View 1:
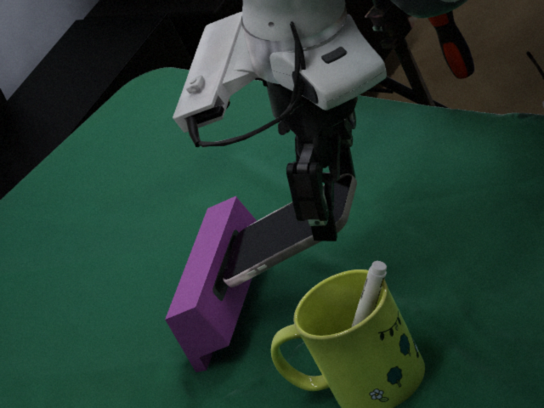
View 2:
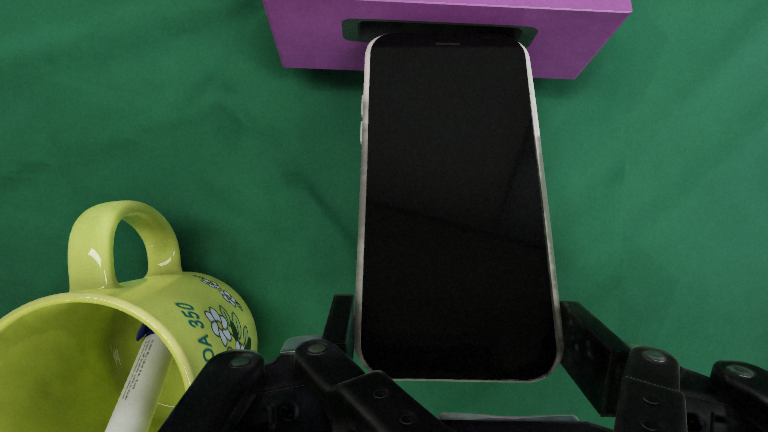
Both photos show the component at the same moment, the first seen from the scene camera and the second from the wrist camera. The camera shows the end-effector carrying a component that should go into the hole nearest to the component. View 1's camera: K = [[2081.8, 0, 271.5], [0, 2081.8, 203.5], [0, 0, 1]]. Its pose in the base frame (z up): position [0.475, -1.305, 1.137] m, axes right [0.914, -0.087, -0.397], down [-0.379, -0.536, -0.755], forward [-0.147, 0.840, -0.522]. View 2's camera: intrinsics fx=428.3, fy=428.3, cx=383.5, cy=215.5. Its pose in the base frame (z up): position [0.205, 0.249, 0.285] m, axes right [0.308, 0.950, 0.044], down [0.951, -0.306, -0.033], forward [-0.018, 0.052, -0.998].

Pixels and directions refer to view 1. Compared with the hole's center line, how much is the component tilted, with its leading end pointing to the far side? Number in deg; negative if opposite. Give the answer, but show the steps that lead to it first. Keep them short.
If it were straight, the component would be seen about 57° from end-on
It's seen about 54° from end-on
Its back end leans 57 - 54 = 3° to the near side, so its leading end points to the far side
Answer: 3

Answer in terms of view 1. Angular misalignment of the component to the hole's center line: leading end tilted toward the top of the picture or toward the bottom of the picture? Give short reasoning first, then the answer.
Leading end at (231, 261)
50 mm back along its center line: (270, 241)
If it were straight, that would be at (273, 244)
The difference has a component of 3.6 px toward the top of the picture
At about 1.08 px/mm, that's 3.6 / 1.08 = 3.3 mm
Its back end leans asin(3.3 / 50) = 4° that way, so its leading end points toward the bottom of the picture
Answer: down

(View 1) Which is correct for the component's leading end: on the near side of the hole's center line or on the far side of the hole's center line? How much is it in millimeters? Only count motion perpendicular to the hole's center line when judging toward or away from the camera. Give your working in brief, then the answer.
View 1: leading end at (231, 261), hole at (228, 265)
View 2: leading end at (445, 39), hole at (438, 34)
Let g be the gap along the axis, d the offset away from view 1's camera, and s the offset downward in view 1
s ≈ -2.0 mm
In view 1 it looks 3.8 mm out along the axis: 0.83 g + 0.55 d = 3.8
In view 2 it looks 3.1 mm across the axis (right is positive): 0.75 d - 0.66 s = 3.1
Solving: g = 3.0 mm, d = 2.4 mm
Answer: 2.4 mm to the far side

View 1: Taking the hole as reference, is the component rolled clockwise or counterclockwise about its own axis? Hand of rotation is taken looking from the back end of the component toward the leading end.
counterclockwise

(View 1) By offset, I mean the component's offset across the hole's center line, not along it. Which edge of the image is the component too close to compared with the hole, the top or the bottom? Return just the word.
top

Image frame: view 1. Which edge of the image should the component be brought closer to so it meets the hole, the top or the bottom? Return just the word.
bottom

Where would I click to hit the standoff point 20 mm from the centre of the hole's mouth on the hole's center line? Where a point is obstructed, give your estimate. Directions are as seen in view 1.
(245, 258)

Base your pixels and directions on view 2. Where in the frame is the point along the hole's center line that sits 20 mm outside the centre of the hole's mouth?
(439, 72)

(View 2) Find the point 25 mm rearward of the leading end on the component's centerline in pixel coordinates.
(446, 84)

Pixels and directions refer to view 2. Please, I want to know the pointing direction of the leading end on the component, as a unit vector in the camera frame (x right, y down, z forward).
[0.02, -0.94, 0.33]

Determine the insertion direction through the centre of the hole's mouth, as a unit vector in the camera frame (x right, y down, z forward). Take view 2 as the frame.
[0.02, -0.97, 0.25]

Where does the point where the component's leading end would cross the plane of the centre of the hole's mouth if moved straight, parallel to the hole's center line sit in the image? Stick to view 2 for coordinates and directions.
(445, 34)

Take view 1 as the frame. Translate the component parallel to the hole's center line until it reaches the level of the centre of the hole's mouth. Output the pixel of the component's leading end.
(229, 262)

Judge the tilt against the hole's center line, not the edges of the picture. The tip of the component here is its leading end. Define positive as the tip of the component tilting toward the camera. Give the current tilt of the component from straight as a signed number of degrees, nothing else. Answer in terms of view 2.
-5

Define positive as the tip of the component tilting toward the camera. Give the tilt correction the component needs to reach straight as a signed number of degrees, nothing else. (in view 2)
5
